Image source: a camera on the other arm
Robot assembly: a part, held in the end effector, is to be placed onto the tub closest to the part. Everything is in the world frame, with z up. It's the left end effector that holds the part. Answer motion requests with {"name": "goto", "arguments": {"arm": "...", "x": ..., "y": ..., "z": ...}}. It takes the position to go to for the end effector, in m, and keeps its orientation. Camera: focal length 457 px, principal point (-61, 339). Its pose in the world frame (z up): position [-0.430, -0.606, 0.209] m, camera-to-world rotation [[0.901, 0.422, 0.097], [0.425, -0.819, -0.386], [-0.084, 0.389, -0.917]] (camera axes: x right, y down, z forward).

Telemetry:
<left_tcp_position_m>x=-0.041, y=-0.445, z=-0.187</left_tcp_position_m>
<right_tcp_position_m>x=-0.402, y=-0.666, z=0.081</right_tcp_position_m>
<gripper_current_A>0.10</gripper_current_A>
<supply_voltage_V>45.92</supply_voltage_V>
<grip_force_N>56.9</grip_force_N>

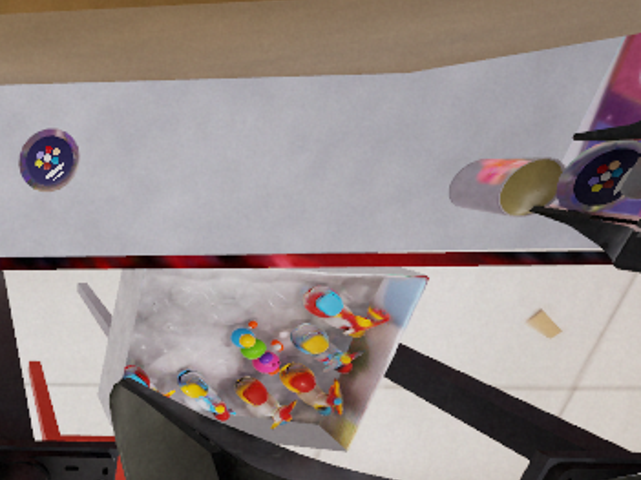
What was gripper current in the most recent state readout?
0.10 A

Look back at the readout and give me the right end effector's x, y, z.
x=-0.402, y=-0.666, z=0.081
